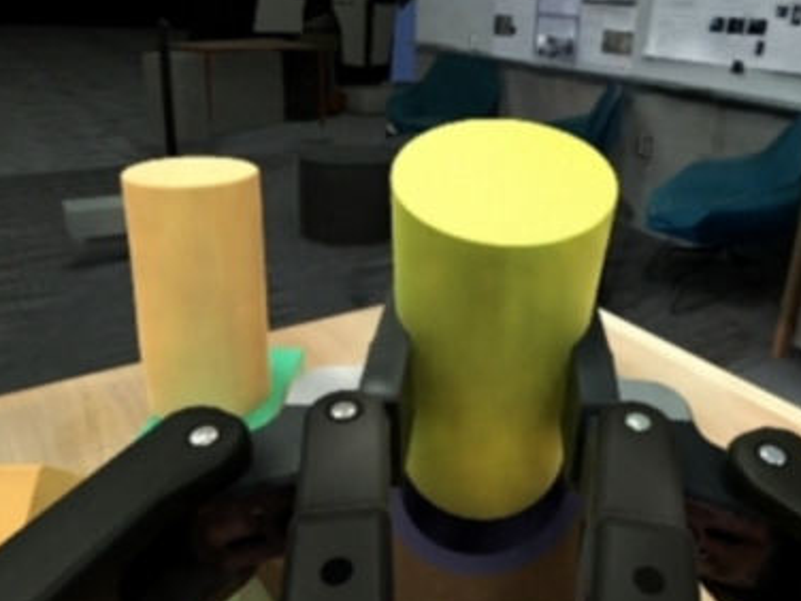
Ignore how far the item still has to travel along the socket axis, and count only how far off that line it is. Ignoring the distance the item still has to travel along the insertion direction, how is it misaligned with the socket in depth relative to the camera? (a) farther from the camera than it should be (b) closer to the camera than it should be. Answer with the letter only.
a
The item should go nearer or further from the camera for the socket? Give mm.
Nearer, 2.4 mm.
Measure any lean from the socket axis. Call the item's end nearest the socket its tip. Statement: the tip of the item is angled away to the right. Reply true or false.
false
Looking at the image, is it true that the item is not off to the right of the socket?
No
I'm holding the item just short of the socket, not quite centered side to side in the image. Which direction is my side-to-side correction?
Leftward.
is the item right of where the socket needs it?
yes
